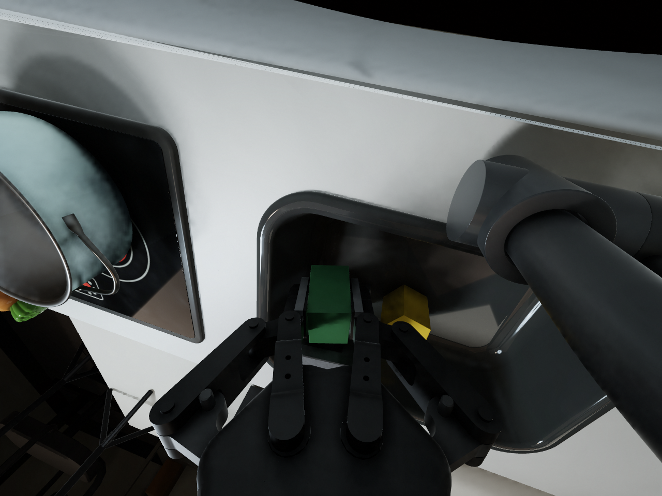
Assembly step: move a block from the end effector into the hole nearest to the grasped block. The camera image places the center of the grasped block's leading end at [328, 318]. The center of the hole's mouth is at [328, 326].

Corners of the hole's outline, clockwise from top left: [317, 304], [351, 310], [341, 352], [301, 344]
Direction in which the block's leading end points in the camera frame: [-0.02, 0.74, 0.67]
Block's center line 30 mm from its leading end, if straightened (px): [329, 286]
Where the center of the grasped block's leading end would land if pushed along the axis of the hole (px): [328, 328]

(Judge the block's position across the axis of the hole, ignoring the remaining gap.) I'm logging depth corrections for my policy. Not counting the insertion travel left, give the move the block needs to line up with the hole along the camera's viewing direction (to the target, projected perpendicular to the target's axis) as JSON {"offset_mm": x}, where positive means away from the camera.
{"offset_mm": 2}

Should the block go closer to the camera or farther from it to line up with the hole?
Farther

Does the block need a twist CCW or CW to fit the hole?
It needs a 13° twist CW.

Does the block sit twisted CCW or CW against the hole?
It sits twisted 13° CCW.

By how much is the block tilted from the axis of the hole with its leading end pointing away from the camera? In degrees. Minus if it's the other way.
+12

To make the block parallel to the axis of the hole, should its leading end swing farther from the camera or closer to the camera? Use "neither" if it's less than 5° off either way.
Closer
